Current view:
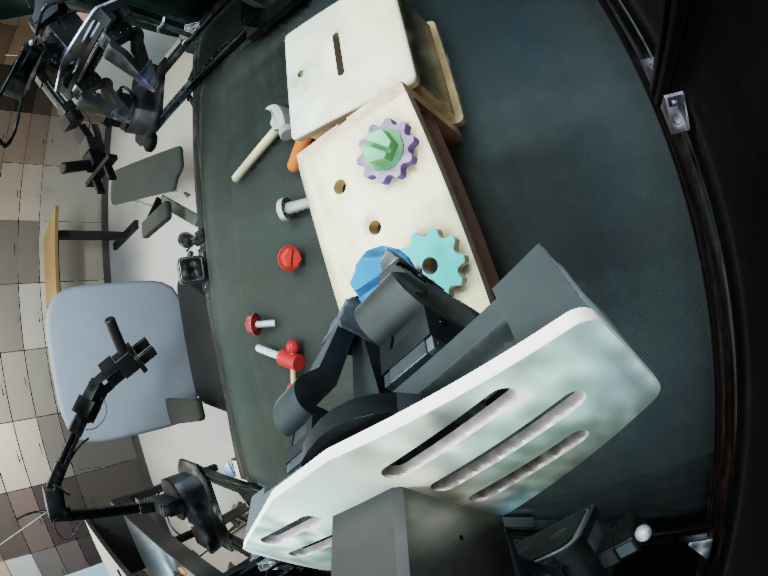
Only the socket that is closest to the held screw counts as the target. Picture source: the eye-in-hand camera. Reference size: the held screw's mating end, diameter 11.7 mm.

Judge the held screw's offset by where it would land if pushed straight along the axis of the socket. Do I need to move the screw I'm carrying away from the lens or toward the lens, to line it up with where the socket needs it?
I need to move it away from the lens.

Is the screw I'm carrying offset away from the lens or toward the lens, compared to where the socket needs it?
It's offset toward the lens.

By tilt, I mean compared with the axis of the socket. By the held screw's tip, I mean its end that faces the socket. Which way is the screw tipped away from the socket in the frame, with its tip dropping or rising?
rising

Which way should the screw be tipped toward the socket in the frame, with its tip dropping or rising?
dropping

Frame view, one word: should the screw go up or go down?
up

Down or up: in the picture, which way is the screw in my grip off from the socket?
down

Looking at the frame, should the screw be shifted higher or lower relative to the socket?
Higher

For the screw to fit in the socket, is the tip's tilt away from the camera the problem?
Yes

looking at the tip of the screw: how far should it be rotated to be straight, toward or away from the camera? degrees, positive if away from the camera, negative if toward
-8°
